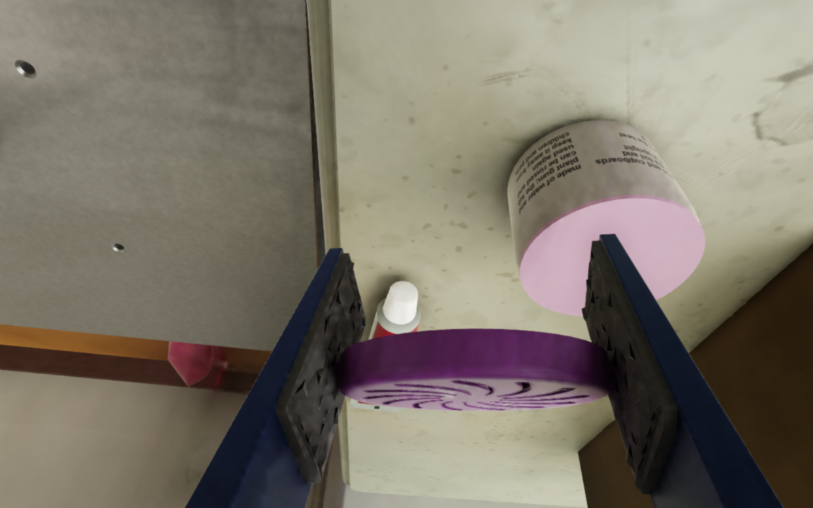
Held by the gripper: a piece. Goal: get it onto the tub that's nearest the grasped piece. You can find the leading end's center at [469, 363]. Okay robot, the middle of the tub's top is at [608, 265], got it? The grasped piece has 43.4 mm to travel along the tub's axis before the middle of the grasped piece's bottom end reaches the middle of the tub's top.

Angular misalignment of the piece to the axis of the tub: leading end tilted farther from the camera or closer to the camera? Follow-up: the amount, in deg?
closer, 17.8°
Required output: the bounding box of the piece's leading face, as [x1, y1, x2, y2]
[341, 328, 606, 383]
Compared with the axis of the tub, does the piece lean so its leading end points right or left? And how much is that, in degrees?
right, 5.0°
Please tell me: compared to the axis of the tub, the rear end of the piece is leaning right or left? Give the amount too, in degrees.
left, 5.0°
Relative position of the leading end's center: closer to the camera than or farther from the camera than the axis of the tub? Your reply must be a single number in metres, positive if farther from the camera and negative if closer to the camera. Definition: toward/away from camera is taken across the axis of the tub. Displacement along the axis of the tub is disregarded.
-0.026
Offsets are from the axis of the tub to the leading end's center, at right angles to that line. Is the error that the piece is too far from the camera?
No
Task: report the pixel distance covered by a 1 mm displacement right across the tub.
3.3
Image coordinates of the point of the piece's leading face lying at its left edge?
[353, 368]
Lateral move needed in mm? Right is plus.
42 mm
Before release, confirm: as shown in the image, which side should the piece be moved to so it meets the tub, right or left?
Right
